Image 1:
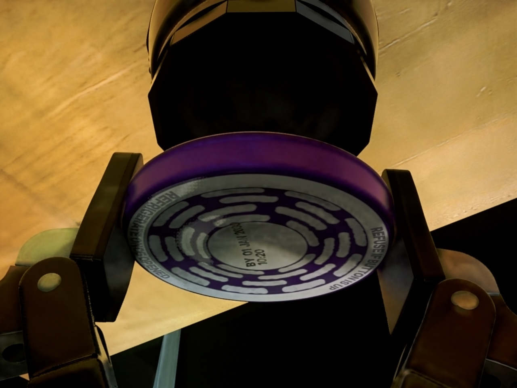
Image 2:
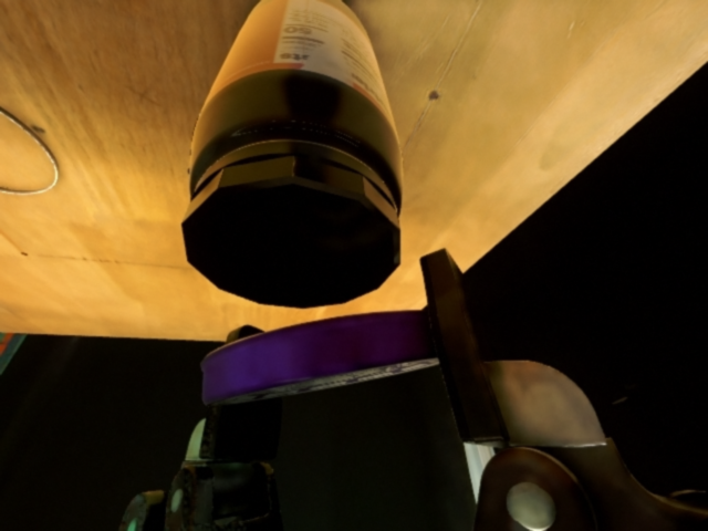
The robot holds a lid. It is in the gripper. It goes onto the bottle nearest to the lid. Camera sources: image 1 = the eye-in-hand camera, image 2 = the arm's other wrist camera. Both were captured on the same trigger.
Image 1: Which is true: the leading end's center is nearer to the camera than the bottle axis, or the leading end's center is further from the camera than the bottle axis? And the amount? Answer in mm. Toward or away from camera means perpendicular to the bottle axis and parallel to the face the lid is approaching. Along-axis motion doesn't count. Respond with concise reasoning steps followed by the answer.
Image 1: leading end at x=258, y=219, bottle at x=263, y=120
Image 2: leading end at x=335, y=347, bottle at x=299, y=263
Let g be the gap along the axis, d the offset away from image 1's camera, and s the offset to the right in image 1
s ≈ -1.1 mm
In image 1 it looks 24.8 mm out along the axis: 0.58 g + 0.82 d + 0.01 s = 24.8
In image 2 it looks 23.4 mm out along the axis: 0.82 g + 0.39 d - 0.43 s = 23.4
Solving: g = 20.4 mm, d = 15.8 mm
Final answer: Further, 15.8 mm

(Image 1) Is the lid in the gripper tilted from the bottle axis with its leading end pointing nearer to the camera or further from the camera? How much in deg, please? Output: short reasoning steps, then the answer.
If it were straight, the lid would be seen about 47° from end-on
It's seen about 58° from end-on
Its rear end leans 58 - 47 = 11° further from the camera, so its leading end points nearer to the camera
Final answer: Nearer, 11°

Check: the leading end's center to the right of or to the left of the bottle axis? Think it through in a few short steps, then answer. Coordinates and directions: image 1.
Leading end at x=258, y=219, bottle at x=263, y=120
Gap along the axis ≈ 20.7 mm
Pushed straight on, it lands at x=258, y=166
Its miss has a component of 3.8 px to the left
Scale that way ≈ 3.65 px/mm
Offset = 3.8 / 3.65 = 1.0 mm
Final answer: Left
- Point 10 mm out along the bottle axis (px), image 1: x=262, y=144
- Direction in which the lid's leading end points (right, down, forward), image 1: [0.02, -0.82, 0.57]
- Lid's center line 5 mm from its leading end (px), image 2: x=337, y=365
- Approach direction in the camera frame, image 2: [-0.07, -0.82, 0.57]
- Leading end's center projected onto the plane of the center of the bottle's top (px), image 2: x=333, y=284

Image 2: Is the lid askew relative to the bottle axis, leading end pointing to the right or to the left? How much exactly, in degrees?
Left, 7°

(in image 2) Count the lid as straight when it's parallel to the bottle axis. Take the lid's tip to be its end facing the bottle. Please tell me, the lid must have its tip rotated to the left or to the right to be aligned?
To the right.
